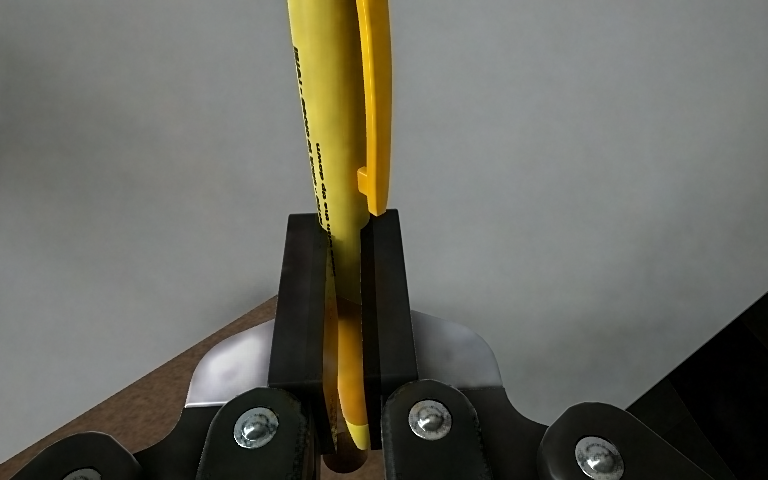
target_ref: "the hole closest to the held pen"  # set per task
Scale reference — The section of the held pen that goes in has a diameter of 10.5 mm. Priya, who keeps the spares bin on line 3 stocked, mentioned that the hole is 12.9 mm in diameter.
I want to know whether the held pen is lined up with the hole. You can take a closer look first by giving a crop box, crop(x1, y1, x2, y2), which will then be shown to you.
crop(280, 310, 450, 480)
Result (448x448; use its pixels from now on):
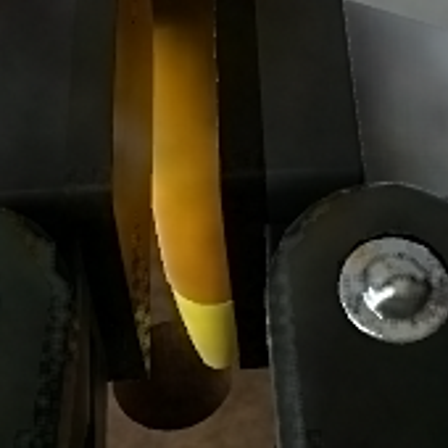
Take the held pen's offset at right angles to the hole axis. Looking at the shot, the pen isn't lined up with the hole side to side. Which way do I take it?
Left
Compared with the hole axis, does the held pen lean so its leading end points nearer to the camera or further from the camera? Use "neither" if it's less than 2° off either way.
further
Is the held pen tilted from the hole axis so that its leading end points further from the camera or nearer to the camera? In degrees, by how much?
further, 4°
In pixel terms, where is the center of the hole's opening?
(173, 373)
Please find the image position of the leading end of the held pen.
(220, 350)
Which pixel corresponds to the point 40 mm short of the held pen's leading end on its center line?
(198, 96)
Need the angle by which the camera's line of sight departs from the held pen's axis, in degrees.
31°
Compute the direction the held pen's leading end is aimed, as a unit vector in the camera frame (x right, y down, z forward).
[0.02, 0.80, 0.60]
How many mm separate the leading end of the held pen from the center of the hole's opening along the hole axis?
3 mm
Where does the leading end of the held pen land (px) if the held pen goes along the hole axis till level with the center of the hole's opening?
(221, 366)
